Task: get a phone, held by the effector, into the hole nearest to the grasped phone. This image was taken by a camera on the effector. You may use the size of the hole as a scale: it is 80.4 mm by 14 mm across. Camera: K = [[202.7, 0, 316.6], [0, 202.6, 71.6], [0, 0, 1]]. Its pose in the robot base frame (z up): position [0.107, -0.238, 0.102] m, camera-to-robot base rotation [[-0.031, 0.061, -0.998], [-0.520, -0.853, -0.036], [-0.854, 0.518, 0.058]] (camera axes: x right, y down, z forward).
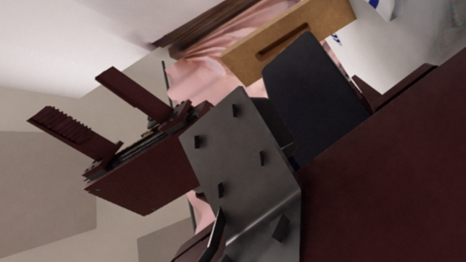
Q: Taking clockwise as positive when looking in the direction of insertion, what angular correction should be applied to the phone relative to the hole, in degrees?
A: 10°
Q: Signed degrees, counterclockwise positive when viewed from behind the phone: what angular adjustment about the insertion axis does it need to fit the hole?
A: -10
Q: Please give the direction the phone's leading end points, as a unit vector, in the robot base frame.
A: [-0.73, 0.68, 0.05]
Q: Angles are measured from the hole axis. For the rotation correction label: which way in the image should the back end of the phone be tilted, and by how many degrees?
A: Left, 9°
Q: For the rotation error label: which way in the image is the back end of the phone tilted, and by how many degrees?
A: Right, 9°
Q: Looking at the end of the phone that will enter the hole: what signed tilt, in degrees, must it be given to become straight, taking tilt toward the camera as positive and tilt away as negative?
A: -14°
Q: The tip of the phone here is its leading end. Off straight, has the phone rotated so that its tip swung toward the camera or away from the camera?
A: Toward the camera
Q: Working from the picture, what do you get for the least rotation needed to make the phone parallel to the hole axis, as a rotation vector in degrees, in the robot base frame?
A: [-1, -2, 16]
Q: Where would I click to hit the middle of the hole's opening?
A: (283, 42)
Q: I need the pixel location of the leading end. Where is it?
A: (284, 51)
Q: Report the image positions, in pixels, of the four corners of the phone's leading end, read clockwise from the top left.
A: (261, 68), (305, 29), (308, 33), (265, 71)
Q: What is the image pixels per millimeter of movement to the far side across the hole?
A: 0.8
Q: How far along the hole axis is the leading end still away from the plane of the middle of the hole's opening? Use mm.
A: Can't tell exactly from this far: probably 13 to 40 mm. A closer look would settle it.
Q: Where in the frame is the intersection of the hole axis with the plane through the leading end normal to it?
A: (284, 51)
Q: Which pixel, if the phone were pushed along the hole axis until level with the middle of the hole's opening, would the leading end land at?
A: (283, 42)
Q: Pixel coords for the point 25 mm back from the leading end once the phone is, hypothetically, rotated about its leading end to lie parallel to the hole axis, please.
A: (286, 59)
